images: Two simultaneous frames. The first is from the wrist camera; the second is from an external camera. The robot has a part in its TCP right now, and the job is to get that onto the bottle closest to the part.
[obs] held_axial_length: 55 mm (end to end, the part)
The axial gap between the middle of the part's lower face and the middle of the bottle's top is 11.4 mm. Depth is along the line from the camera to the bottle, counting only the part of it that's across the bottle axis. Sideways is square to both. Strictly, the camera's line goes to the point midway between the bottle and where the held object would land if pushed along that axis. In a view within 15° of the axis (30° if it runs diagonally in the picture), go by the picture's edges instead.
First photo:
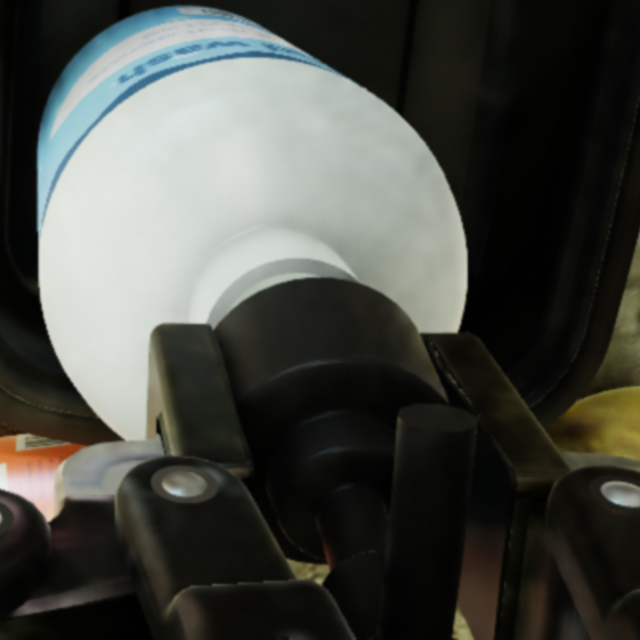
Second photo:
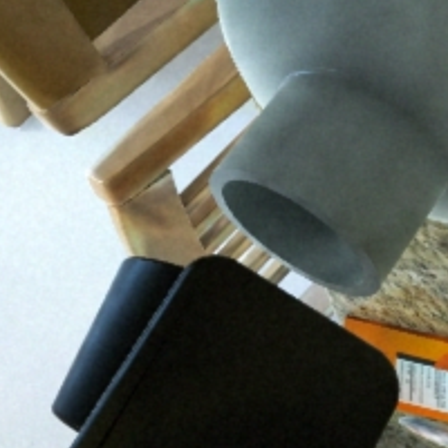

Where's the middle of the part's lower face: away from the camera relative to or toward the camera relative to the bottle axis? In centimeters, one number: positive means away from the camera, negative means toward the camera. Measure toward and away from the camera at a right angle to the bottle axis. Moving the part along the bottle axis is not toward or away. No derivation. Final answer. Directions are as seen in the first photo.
-0.04

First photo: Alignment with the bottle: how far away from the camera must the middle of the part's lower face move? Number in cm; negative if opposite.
0.04
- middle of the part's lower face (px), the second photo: (230, 307)
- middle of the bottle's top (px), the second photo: (288, 235)
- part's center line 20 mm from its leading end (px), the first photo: (340, 475)
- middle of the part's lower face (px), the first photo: (310, 373)
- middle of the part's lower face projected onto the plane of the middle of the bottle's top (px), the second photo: (285, 233)
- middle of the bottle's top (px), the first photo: (294, 347)
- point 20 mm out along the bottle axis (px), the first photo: (326, 401)

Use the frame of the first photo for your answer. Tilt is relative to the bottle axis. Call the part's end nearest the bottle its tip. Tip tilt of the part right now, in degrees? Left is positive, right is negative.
-8.3°
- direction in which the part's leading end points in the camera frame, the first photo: [0.00, -0.42, 0.91]
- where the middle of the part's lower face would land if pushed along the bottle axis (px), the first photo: (293, 344)

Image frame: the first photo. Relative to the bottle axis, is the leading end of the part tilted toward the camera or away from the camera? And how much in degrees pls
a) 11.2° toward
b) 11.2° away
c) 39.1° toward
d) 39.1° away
a
